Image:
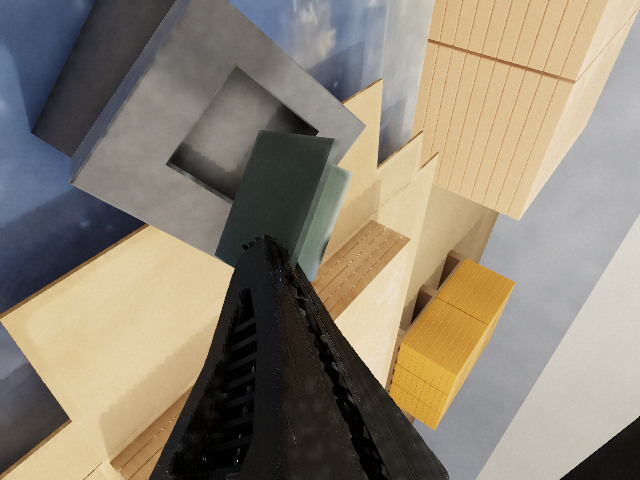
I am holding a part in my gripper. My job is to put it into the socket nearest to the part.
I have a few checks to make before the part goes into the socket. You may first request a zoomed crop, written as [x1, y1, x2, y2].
[110, 0, 440, 330]
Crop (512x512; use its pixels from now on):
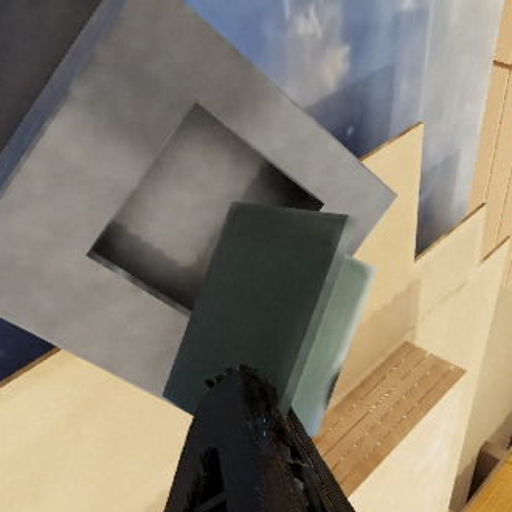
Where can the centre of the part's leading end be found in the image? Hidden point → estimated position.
(274, 327)
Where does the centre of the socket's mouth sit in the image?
(211, 228)
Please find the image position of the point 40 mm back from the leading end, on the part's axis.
(380, 366)
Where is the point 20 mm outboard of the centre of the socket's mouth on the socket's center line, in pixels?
(235, 251)
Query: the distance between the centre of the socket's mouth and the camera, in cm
19.6 cm
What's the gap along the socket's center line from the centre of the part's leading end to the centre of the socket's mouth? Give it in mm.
30 mm
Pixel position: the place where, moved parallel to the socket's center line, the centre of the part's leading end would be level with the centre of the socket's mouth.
(235, 285)
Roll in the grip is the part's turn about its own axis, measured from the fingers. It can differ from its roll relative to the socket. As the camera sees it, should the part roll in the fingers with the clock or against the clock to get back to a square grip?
against the clock
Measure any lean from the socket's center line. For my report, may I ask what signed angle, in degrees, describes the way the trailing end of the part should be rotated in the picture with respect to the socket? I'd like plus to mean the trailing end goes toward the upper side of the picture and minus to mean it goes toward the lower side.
-9°
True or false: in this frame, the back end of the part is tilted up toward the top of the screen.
True
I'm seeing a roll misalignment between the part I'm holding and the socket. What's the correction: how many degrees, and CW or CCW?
11° CW
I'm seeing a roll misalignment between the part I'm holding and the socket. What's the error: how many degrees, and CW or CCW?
11° CCW
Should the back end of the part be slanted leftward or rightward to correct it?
It should be slanted leftward.
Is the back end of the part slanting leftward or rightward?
It slants rightward.
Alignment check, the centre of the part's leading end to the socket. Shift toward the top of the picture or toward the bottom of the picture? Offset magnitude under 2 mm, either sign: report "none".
up
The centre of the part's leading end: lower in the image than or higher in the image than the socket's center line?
lower
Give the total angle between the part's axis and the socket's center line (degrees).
14°
